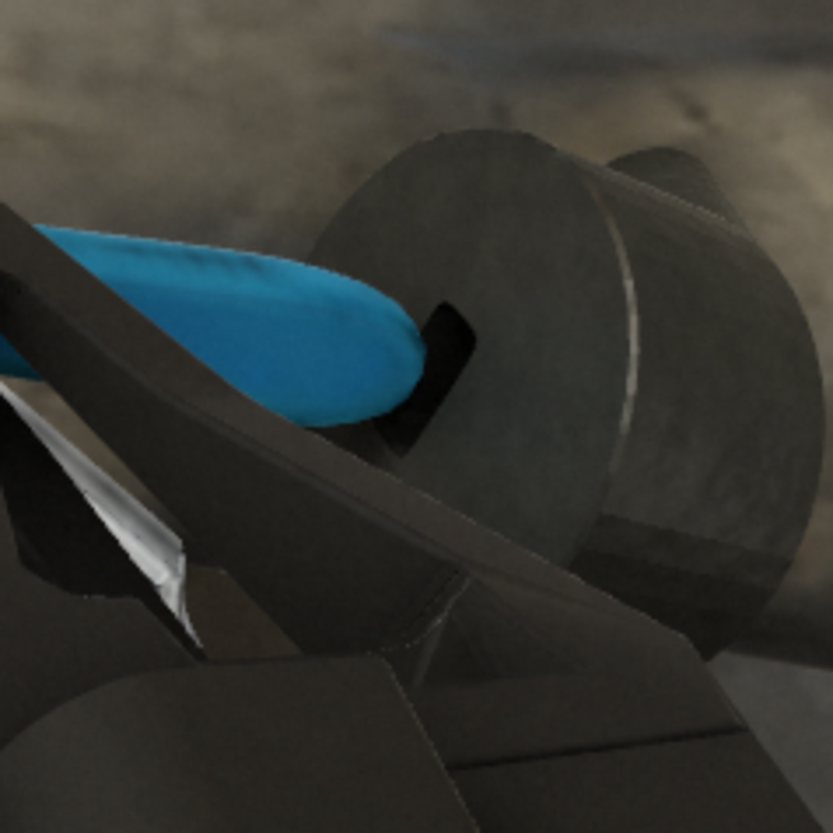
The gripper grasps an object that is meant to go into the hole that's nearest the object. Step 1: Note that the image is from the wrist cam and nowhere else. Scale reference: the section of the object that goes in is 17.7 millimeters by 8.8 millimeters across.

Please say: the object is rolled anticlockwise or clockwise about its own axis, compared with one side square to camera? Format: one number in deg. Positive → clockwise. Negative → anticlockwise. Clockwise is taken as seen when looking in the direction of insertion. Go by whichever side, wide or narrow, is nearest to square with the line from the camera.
30
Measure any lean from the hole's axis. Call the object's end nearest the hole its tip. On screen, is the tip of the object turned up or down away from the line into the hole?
up
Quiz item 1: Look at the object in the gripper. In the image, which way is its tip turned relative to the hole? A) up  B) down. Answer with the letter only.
A
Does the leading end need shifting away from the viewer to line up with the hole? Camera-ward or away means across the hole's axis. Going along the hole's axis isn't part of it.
no
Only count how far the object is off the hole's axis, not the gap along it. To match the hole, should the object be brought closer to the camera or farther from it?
Closer
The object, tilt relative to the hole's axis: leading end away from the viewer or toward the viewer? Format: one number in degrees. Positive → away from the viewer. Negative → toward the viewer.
2
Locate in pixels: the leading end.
(405, 361)
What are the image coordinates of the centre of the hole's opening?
(422, 379)
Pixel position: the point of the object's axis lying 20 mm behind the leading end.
(274, 342)
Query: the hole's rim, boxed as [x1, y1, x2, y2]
[372, 300, 475, 458]
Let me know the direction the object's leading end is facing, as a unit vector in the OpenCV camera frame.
[0.78, 0.21, 0.60]
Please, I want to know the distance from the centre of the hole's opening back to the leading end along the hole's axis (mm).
1.8
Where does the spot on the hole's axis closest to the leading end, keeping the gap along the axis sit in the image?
(411, 375)
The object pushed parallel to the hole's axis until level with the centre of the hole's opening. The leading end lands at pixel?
(417, 364)
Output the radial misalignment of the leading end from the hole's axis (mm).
2.2
